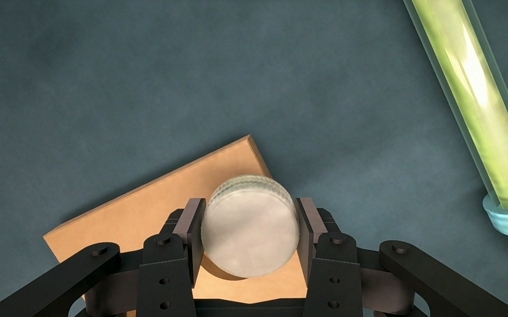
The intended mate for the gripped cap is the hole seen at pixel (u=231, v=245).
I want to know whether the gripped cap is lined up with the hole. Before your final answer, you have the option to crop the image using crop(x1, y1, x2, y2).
crop(180, 50, 440, 310)
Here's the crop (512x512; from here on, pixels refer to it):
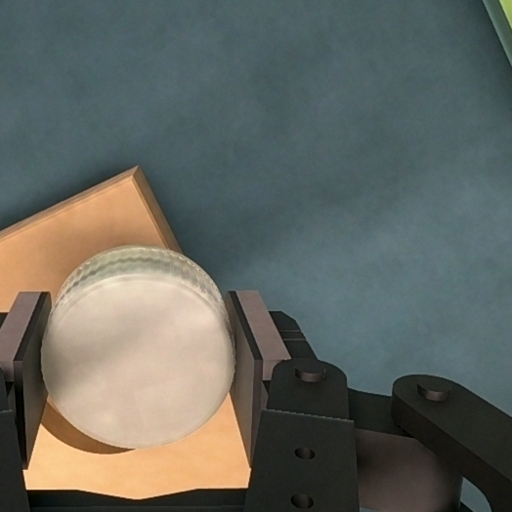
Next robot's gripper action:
Swing the gripped cap's rear end 4 degrees to the left, pivoting on its leading end. Shift the gripped cap 6 mm to the left and 30 mm away from the viewer. Then push it straight in.
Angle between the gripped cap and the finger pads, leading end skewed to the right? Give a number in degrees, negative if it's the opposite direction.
+1
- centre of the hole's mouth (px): (101, 384)
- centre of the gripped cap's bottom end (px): (139, 328)
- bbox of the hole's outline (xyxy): [23, 310, 179, 454]
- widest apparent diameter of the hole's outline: 157 px
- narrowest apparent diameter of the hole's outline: 141 px
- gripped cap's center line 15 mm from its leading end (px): (138, 357)
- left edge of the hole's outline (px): (25, 362)
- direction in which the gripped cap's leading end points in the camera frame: [0.00, -0.23, 0.97]
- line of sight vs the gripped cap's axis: 23 degrees
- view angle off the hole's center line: 29 degrees
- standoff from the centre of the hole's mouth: 24 mm
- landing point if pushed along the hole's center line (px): (147, 293)
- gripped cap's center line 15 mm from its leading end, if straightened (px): (132, 357)
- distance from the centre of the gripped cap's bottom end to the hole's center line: 30 mm
